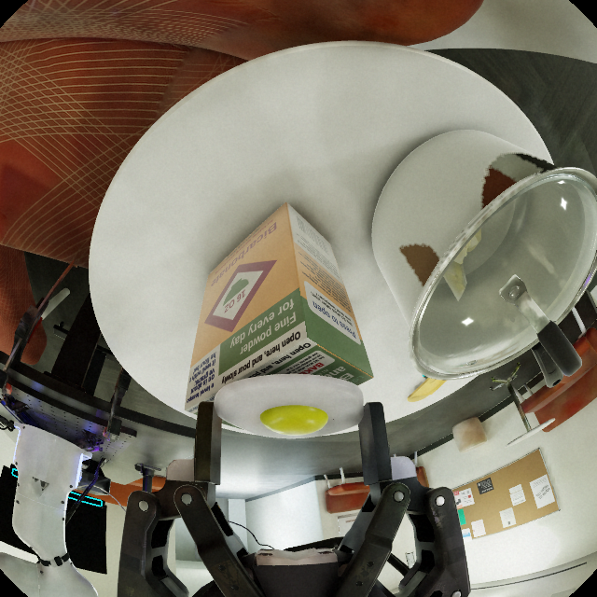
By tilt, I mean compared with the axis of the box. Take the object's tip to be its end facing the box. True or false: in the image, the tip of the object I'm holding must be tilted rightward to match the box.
False
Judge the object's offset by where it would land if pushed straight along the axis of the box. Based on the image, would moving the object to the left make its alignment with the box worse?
No
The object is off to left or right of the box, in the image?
Right
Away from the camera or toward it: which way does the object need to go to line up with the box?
away
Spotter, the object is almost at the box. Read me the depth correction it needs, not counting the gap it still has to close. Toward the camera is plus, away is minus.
-5 mm
